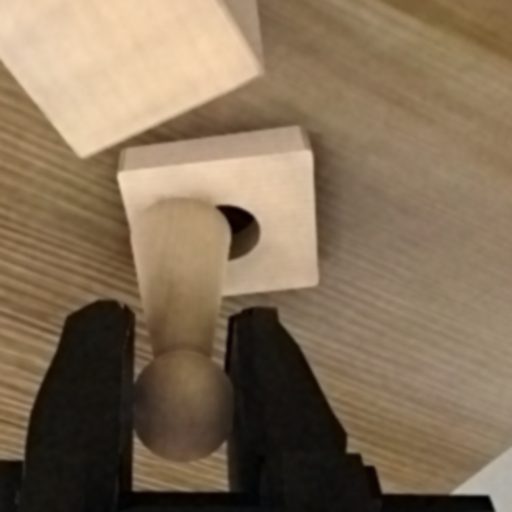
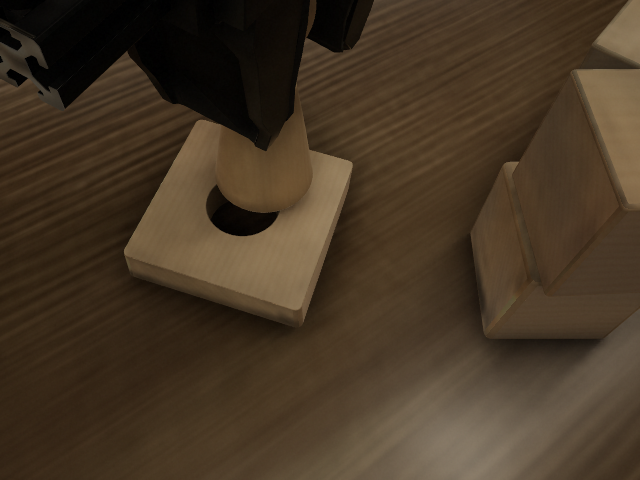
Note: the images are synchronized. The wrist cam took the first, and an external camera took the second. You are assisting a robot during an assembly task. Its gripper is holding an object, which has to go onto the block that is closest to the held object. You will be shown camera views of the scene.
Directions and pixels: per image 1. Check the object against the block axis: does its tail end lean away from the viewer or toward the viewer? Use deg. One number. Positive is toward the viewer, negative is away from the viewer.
0
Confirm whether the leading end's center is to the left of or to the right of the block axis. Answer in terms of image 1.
left
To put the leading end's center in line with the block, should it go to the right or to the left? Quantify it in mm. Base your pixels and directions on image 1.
right, 10.6 mm
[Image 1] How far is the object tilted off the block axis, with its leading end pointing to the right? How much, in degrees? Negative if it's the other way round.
-1
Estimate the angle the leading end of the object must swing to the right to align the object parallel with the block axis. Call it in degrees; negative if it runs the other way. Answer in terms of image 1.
+1
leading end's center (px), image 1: (180, 235)
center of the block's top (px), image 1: (224, 232)
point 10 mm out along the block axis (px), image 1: (225, 260)
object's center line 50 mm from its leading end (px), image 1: (182, 405)
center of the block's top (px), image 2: (244, 205)
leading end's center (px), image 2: (264, 172)
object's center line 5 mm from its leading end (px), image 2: (263, 160)
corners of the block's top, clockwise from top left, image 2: (198, 117), (354, 161), (300, 312), (118, 255)
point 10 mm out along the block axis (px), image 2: (242, 180)
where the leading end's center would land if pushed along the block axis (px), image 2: (264, 175)
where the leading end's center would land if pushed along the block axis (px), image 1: (180, 233)
